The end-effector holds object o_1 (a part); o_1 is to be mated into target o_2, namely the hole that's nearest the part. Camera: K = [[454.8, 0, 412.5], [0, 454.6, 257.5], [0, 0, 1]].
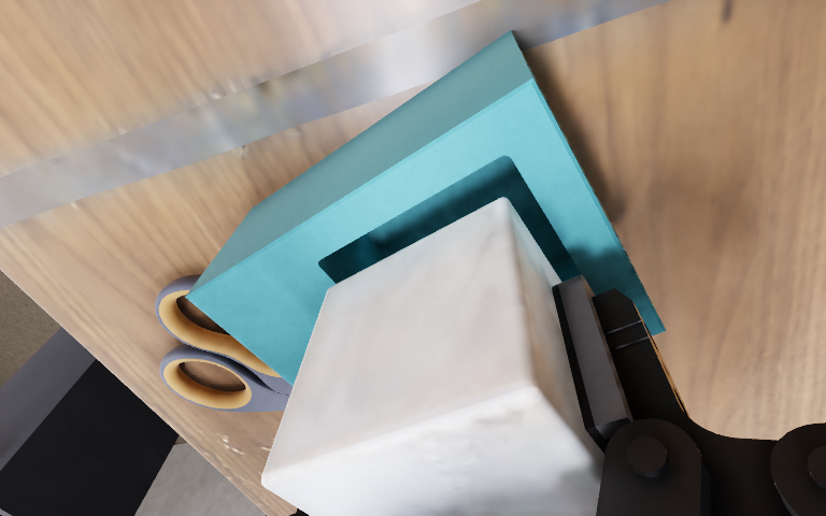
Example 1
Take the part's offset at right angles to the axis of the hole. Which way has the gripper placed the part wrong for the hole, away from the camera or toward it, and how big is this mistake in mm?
Away from the camera, 5.1 mm.
